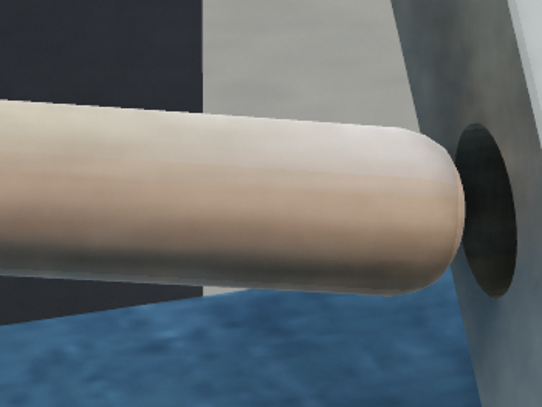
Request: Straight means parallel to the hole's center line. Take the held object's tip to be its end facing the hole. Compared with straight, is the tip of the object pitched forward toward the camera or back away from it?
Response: The tip is pitched back away from the camera.
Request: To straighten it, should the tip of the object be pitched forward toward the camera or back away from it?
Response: The tip should be pitched forward toward the camera.
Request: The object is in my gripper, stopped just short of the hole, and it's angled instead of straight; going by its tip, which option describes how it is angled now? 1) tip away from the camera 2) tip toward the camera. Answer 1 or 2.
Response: 1
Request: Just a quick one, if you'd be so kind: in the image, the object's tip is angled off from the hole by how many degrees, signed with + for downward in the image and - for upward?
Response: +10°
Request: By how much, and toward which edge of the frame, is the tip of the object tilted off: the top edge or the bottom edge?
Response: 10° toward the bottom edge
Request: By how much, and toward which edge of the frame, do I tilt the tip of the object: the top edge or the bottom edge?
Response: 10° toward the top edge
